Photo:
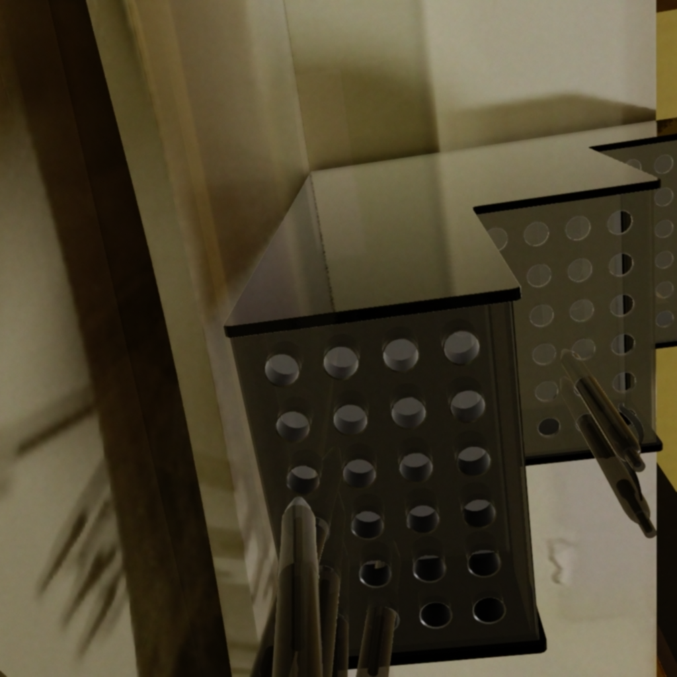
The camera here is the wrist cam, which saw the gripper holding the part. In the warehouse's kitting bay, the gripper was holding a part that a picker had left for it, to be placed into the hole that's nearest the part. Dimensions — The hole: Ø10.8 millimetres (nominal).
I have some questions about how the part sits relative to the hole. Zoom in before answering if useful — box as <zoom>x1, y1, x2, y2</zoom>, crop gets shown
<zoom>250, 440, 400, 590</zoom>
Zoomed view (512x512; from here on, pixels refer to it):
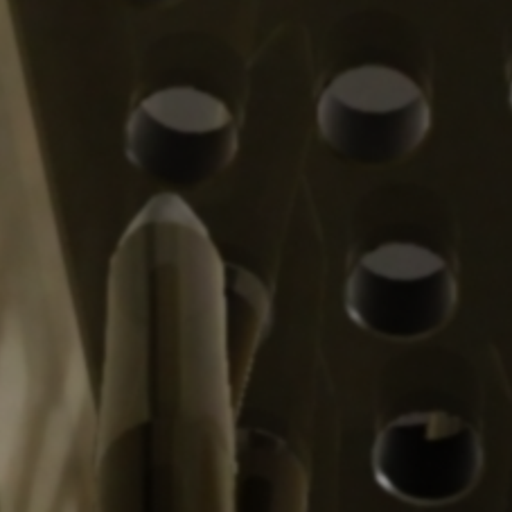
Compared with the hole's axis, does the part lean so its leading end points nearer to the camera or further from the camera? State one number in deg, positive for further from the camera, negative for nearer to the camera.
12
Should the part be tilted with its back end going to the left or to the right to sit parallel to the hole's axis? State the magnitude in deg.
4° left
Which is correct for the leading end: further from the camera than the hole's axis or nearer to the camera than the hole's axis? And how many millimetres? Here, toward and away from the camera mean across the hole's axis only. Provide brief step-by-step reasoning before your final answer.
Leading end at [166, 207], hole at [182, 137]
Gap along the axis ≈ 8.1 mm
Pushed straight in, it lands at [175, 162]
Its miss has a component of 25.9 px further from the camera
Scale that way ≈ 8.7 px/mm
Offset = 25.9 / 8.7 = 3.0 mm
=> 3.0 mm further
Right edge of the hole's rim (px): [236, 148]
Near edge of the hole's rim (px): [192, 90]
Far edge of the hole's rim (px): [172, 184]
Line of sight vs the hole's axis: 32°
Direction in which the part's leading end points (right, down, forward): [-0.05, -0.17, 0.98]
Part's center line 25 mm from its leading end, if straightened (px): [134, 363]
